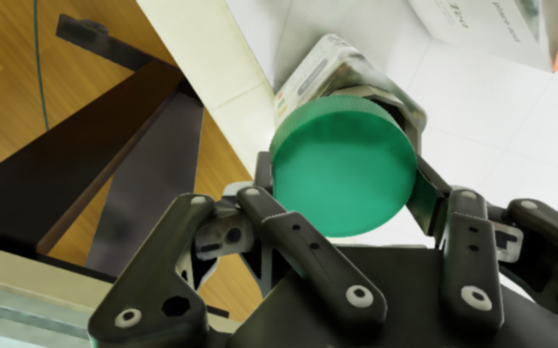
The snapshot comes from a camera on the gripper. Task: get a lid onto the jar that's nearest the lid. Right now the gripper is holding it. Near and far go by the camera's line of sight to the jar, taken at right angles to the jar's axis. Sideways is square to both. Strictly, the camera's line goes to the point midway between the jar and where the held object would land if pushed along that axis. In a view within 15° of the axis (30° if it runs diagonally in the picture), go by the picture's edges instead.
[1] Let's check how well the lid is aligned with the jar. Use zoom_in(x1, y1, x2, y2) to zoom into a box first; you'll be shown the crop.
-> zoom_in(110, 0, 450, 340)
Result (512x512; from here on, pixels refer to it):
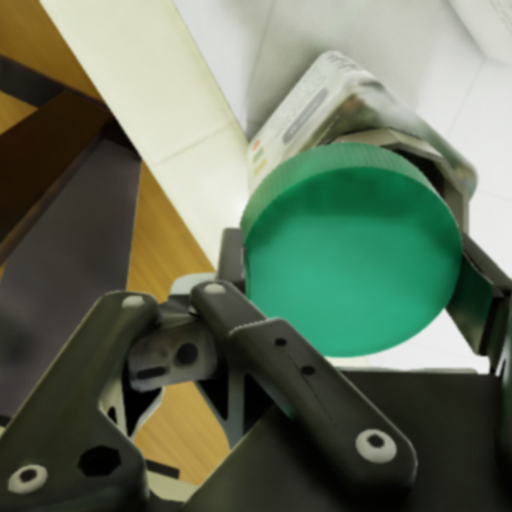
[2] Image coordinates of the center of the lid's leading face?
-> (339, 241)
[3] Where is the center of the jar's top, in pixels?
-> (381, 230)
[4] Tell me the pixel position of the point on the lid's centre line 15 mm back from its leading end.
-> (347, 263)
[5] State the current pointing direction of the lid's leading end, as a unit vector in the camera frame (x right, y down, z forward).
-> [-0.03, -0.50, 0.87]
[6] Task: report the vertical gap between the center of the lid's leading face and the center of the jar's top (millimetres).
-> 5 mm
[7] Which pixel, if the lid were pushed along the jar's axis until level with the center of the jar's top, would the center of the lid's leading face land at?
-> (336, 234)
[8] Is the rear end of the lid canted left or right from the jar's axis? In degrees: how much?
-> Left, 1.0 deg
